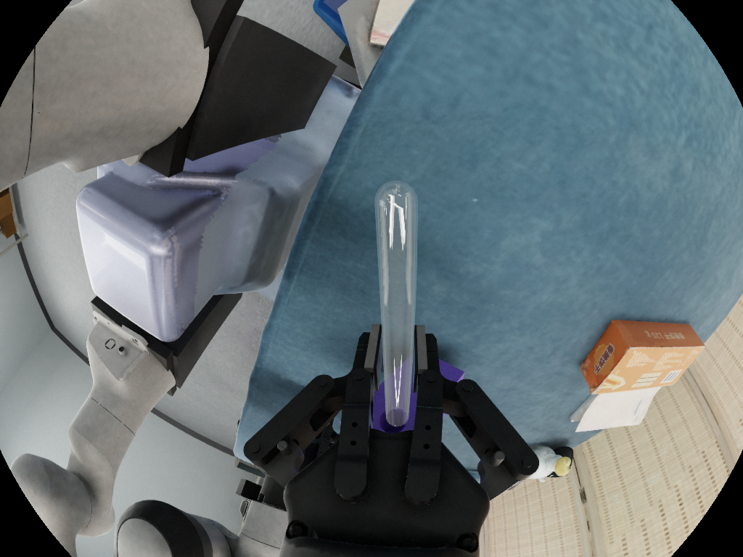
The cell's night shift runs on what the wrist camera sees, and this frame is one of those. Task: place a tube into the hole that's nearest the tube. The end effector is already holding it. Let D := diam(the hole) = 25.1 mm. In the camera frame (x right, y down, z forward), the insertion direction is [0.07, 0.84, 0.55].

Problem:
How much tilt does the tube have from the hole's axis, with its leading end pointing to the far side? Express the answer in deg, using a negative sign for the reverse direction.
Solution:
0

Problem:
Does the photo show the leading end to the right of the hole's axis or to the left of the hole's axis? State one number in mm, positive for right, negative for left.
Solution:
+4.0

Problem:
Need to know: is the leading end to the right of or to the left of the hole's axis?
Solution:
Right

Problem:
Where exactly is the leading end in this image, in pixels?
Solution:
(397, 417)

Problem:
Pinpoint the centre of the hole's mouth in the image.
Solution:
(392, 421)

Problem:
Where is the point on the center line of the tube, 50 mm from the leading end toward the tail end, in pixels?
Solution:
(397, 385)

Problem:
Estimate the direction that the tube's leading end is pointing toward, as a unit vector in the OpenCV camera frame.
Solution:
[0.06, 0.84, 0.54]

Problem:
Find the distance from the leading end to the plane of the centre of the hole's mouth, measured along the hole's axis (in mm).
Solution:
6.3 mm

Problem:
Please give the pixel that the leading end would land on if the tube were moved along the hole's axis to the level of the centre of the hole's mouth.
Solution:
(397, 420)

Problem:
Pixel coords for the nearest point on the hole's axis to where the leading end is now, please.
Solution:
(392, 417)
